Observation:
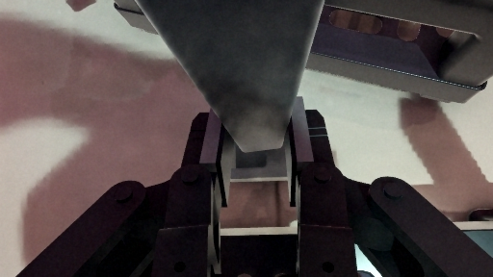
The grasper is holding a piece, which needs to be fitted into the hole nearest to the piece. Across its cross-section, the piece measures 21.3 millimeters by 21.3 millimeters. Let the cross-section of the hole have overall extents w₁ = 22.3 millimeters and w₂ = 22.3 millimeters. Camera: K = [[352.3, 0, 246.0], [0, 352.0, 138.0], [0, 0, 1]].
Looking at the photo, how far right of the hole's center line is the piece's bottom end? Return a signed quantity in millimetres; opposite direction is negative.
9.0
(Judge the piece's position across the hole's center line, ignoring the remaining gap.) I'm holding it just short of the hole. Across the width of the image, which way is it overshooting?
To the right.
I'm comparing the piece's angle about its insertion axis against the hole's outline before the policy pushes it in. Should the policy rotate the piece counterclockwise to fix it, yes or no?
No.
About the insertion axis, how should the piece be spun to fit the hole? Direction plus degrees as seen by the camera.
CW 5°
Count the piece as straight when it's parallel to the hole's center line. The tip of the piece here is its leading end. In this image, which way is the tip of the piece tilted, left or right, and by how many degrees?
Left, 5 degrees
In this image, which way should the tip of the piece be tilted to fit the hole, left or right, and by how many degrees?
Right, 5 degrees
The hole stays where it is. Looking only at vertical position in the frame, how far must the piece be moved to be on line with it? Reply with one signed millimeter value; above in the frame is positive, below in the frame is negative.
-7.7 mm
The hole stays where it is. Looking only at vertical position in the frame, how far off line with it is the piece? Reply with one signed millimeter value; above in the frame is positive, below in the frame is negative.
+7.7 mm
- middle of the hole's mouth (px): (245, 147)
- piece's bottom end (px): (259, 130)
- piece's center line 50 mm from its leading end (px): (256, 107)
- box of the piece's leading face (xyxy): [236, 107, 283, 153]
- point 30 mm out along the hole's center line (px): (234, 139)
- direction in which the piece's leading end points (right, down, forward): [0.06, 0.14, 0.99]
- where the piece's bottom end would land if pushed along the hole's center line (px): (261, 132)
